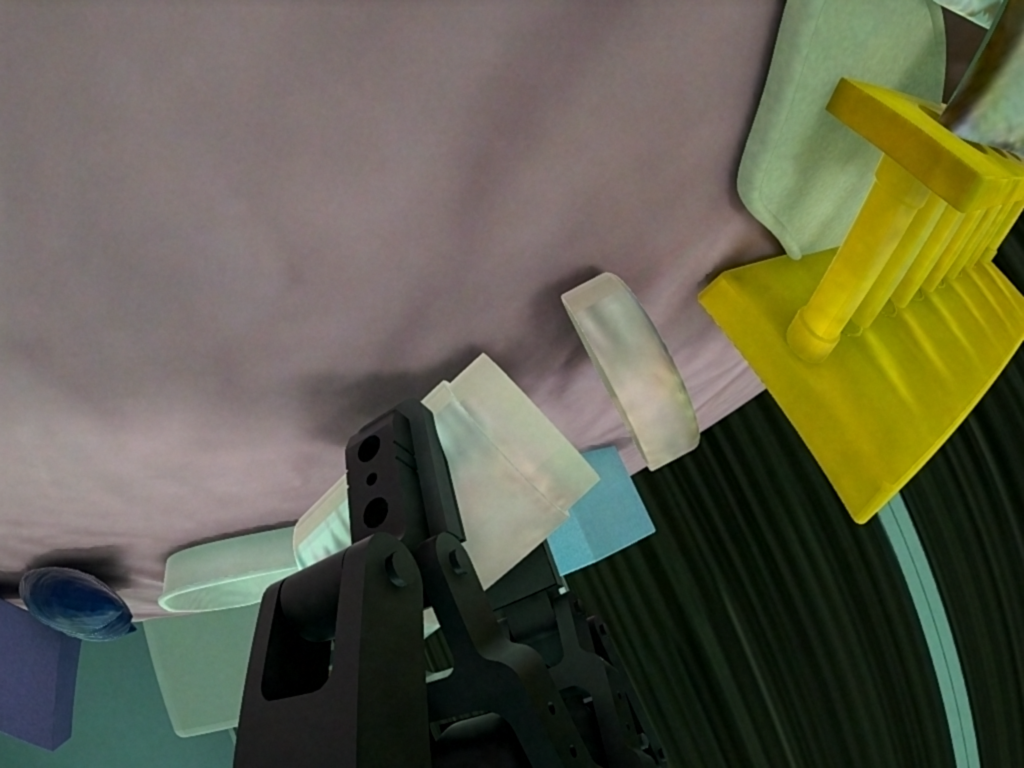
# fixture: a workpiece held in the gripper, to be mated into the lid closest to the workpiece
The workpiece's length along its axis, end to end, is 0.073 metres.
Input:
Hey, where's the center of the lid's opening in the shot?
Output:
(606, 383)
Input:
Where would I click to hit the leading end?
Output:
(541, 416)
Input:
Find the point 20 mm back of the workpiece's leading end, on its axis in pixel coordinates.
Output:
(487, 466)
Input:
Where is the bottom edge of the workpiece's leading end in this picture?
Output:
(599, 478)
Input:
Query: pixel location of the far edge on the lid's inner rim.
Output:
(604, 384)
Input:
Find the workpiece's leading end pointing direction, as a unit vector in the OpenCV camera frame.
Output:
[0.73, -0.68, 0.03]
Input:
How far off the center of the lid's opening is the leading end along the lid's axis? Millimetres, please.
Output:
19.4 mm
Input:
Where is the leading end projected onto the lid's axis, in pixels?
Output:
(539, 417)
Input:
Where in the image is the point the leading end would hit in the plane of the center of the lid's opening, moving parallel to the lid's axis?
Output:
(605, 383)
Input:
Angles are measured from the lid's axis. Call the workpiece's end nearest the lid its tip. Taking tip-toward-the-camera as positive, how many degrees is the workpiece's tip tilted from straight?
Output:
-9 degrees
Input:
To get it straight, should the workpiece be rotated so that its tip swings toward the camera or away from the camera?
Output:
Toward the camera
